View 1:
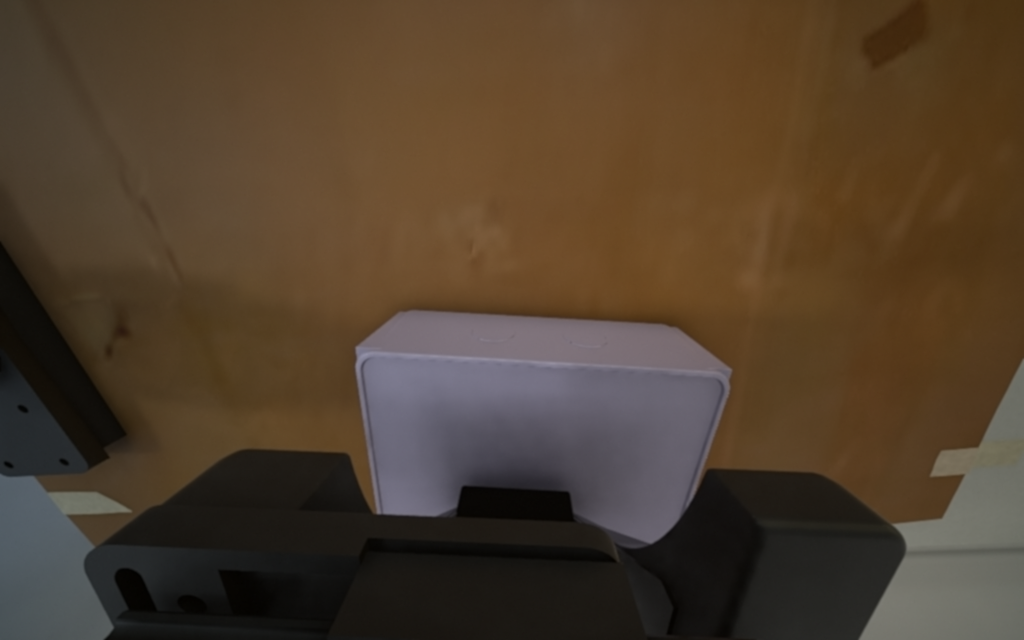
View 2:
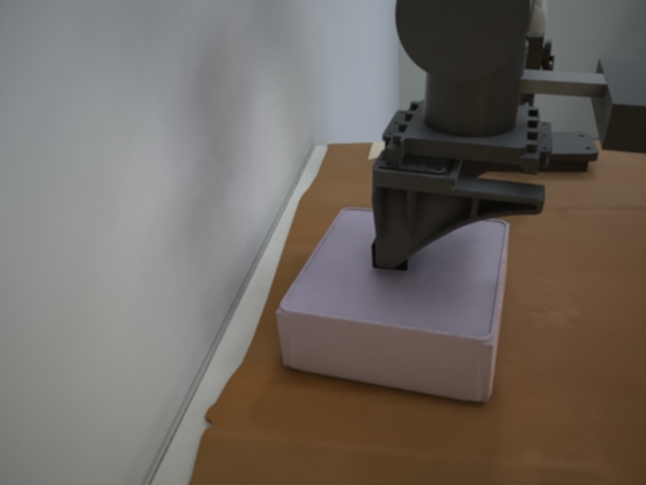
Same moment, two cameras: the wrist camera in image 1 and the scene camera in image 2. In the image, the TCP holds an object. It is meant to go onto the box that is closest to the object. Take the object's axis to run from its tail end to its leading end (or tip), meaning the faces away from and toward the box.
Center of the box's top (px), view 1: x=529, y=490
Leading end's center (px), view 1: x=514, y=506
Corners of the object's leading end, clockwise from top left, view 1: x=461, y=483, x=570, y=489, x=565, y=528, x=462, y=522
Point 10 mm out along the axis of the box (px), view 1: x=530, y=510
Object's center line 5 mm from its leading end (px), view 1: x=514, y=516
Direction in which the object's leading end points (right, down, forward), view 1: [0.04, -0.35, 0.94]
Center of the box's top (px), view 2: x=403, y=262
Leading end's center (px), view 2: x=396, y=252
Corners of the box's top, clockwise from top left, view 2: x=344, y=208, x=506, y=222, x=489, y=340, x=279, y=309
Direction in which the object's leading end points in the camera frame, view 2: [0.09, 0.86, 0.50]
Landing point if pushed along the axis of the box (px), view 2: x=396, y=256
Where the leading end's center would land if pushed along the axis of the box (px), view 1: x=514, y=499

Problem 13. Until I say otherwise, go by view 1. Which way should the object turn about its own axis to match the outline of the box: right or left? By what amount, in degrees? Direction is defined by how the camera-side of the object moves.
1° right

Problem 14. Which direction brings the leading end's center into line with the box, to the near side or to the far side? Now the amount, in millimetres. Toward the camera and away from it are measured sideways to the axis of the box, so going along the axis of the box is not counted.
6.0 mm to the near side

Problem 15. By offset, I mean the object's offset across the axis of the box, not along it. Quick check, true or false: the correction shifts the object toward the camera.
True

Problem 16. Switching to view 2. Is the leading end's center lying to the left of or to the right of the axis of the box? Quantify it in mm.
4.7 mm left

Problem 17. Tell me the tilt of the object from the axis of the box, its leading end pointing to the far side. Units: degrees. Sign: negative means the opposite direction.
0
